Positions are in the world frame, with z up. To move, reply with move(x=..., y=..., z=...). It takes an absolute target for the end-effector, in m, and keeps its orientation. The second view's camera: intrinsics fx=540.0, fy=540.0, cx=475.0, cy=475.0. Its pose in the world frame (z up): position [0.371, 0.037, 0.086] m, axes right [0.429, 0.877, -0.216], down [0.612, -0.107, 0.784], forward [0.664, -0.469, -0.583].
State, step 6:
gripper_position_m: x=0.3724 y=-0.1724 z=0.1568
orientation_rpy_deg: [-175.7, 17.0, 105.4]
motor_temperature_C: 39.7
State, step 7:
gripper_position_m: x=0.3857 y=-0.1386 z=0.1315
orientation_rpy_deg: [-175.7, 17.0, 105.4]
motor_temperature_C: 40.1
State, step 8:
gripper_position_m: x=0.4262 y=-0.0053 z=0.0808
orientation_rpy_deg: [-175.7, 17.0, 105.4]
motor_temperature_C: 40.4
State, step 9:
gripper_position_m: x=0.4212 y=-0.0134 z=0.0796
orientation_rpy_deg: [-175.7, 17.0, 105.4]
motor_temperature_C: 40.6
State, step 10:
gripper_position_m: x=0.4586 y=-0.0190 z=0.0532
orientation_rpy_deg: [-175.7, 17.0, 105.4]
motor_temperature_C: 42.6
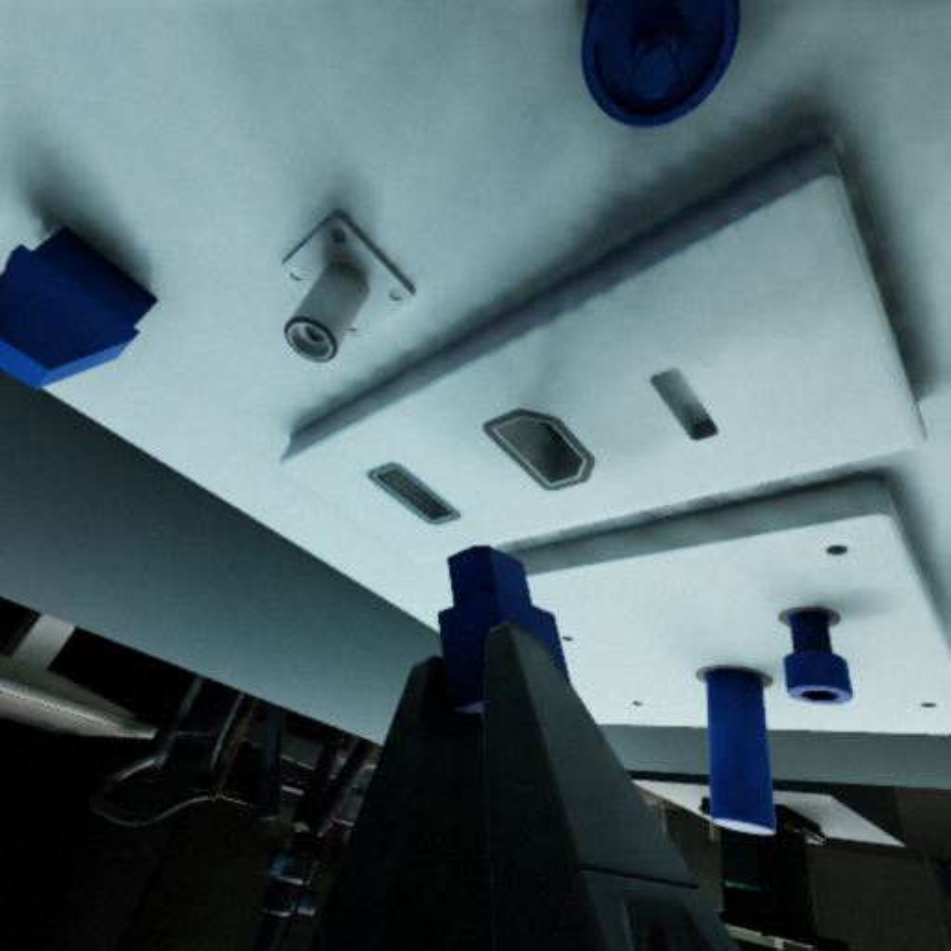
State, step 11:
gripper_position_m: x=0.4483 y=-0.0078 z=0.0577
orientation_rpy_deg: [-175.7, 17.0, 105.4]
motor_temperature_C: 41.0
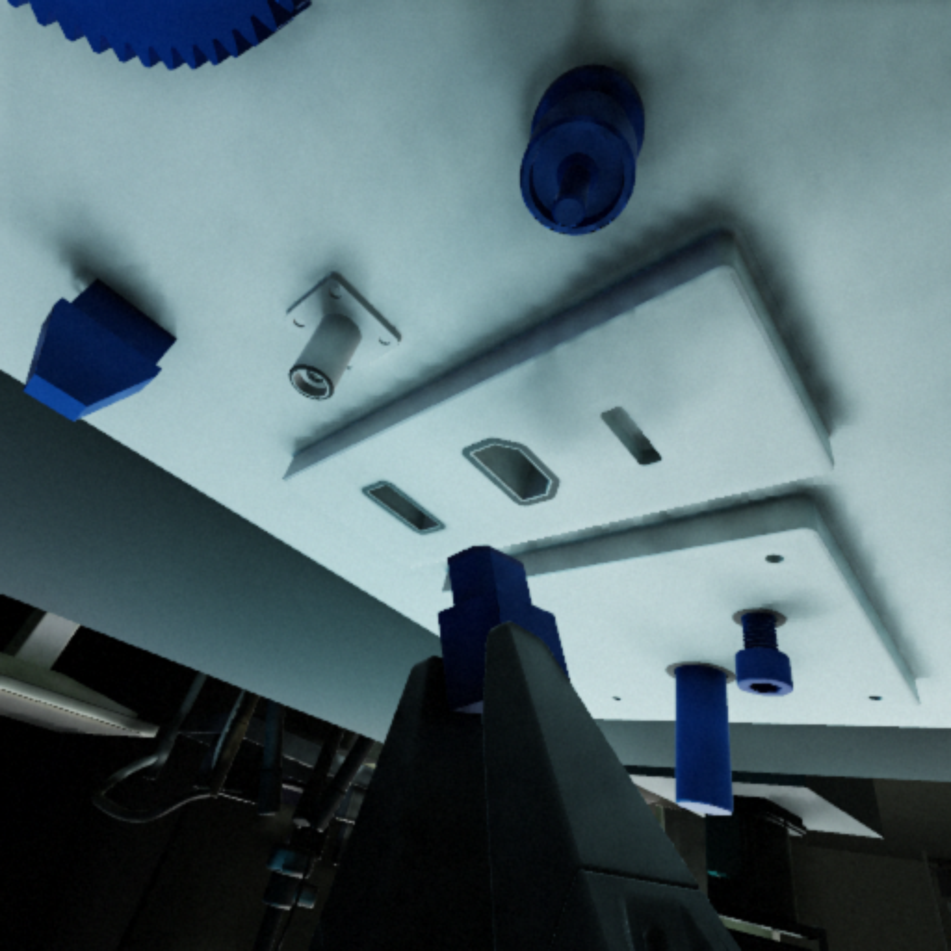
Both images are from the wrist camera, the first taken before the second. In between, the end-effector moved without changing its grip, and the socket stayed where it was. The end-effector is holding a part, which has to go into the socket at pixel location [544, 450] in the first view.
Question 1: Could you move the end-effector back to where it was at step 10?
move(x=0.4586, y=-0.0190, z=0.0532)
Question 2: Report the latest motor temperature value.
41.0 C
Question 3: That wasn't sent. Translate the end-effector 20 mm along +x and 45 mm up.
move(x=0.4683, y=-0.0078, z=0.1027)
